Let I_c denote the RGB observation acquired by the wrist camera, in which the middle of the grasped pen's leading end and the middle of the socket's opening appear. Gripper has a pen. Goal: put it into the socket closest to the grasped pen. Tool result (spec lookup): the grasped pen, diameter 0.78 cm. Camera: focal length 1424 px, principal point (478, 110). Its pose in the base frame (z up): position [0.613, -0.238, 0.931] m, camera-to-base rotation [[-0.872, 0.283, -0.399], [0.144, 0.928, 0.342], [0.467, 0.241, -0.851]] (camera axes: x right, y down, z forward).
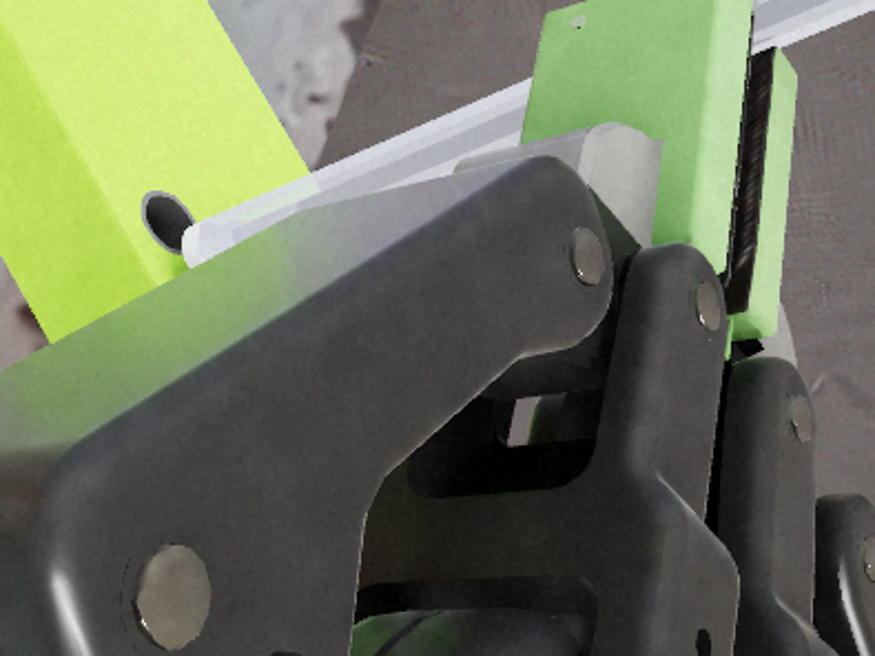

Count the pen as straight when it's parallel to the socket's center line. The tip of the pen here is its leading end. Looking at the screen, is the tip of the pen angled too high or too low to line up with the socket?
Too high

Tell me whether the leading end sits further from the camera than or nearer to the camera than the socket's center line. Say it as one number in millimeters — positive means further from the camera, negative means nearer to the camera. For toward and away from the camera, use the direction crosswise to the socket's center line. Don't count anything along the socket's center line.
-3.7

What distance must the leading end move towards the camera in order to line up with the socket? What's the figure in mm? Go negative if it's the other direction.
-3.7

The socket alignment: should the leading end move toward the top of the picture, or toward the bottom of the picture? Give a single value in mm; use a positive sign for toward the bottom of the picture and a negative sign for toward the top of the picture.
-5.7

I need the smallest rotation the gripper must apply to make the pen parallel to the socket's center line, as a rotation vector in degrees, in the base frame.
[8, -2, 7]

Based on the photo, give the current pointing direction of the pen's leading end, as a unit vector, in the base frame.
[0.66, 0.36, -0.66]
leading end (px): (198, 254)
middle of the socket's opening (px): (170, 222)
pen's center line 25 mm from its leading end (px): (347, 191)
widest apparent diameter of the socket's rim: 64 px
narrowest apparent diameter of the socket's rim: 38 px
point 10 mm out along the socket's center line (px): (219, 185)
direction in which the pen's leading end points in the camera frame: [-0.84, 0.36, 0.42]
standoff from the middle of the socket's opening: 3.2 mm
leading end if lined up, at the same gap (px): (186, 210)
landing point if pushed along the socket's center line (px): (182, 266)
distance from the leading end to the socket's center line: 6.8 mm
